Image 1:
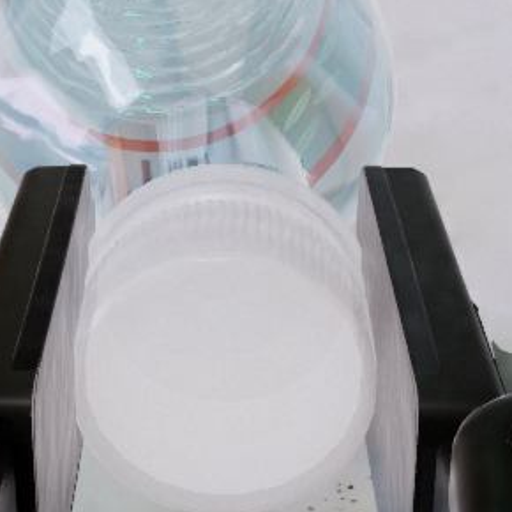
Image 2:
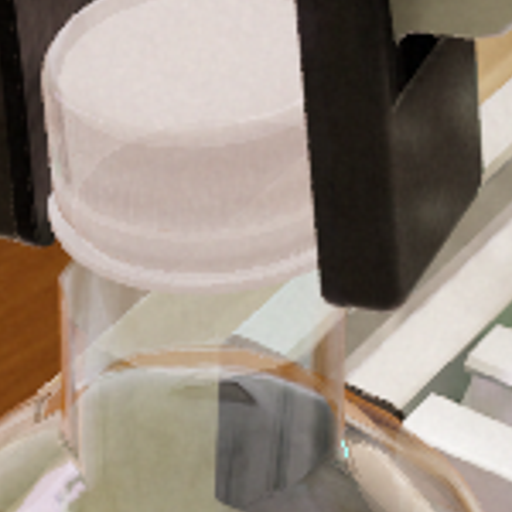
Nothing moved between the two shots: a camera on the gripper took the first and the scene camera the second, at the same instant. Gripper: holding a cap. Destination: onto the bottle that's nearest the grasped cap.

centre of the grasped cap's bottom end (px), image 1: (224, 296)
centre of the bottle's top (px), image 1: (213, 263)
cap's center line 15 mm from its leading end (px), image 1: (222, 393)
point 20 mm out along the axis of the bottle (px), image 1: (235, 383)
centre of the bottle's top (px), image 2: (205, 286)
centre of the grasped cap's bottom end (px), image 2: (217, 196)
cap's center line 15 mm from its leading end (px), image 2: (201, 46)
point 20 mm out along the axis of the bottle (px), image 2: (210, 97)
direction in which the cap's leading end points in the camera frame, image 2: [0.07, 0.81, 0.58]
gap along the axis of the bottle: 0.009 m
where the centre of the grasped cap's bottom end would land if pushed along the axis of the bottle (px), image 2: (215, 276)
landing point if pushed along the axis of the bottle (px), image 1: (215, 250)

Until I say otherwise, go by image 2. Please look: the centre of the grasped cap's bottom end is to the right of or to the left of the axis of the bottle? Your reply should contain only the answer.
right

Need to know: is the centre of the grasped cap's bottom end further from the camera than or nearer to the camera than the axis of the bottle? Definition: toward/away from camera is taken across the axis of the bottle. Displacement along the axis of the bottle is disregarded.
further

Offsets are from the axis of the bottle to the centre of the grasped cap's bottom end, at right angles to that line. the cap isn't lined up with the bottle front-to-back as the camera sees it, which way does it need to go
forward, toward the camera

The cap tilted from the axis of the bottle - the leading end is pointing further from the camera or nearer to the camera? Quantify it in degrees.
nearer, 3 deg

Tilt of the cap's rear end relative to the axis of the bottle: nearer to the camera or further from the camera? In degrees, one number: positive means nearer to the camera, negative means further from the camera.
-3

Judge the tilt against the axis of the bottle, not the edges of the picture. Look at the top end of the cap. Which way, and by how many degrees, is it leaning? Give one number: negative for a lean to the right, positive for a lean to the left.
+6°

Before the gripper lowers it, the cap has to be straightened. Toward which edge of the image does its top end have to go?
Right

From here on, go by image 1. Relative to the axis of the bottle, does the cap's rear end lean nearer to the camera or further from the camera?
nearer

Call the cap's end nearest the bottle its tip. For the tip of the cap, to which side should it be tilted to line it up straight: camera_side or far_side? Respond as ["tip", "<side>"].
["tip", "camera_side"]
